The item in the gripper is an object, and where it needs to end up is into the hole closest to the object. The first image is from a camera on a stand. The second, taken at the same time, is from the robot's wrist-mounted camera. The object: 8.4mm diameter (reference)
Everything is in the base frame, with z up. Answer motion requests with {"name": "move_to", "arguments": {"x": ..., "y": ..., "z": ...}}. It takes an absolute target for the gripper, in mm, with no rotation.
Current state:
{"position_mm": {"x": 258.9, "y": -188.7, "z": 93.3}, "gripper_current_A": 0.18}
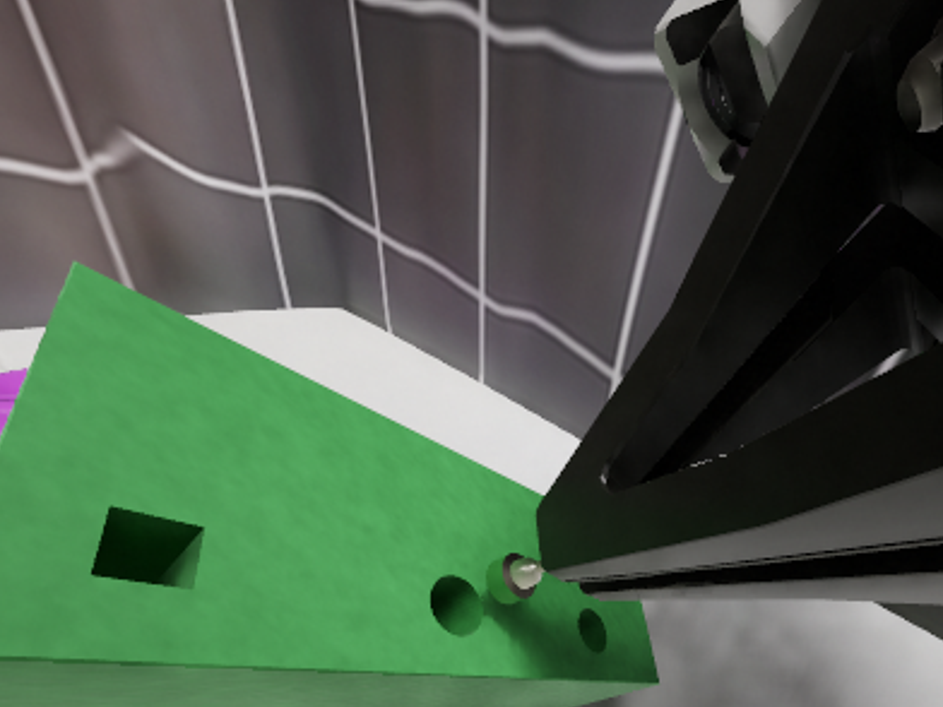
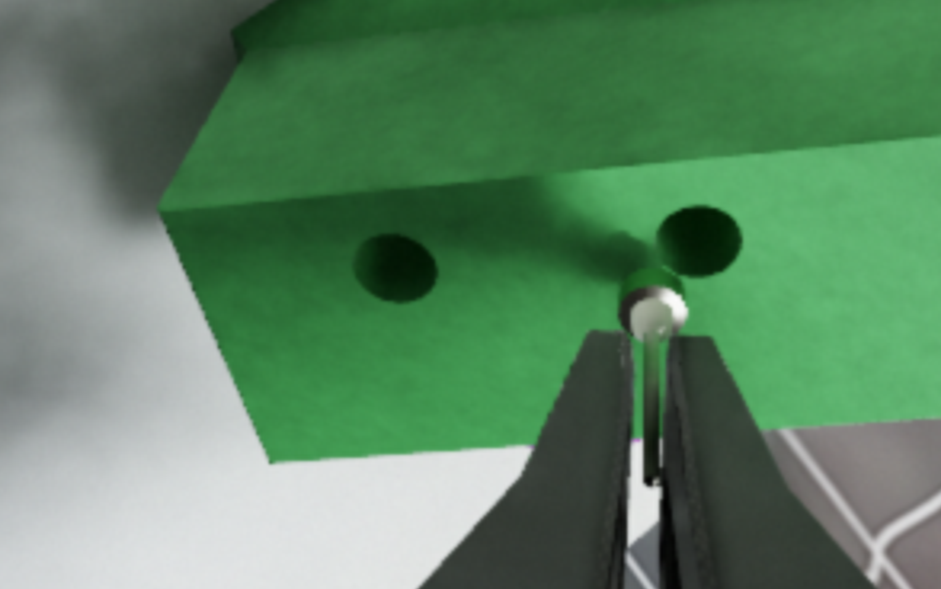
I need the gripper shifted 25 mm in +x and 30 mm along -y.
{"name": "move_to", "arguments": {"x": 283.9, "y": -218.7, "z": 93.3}}

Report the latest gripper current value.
0.18 A
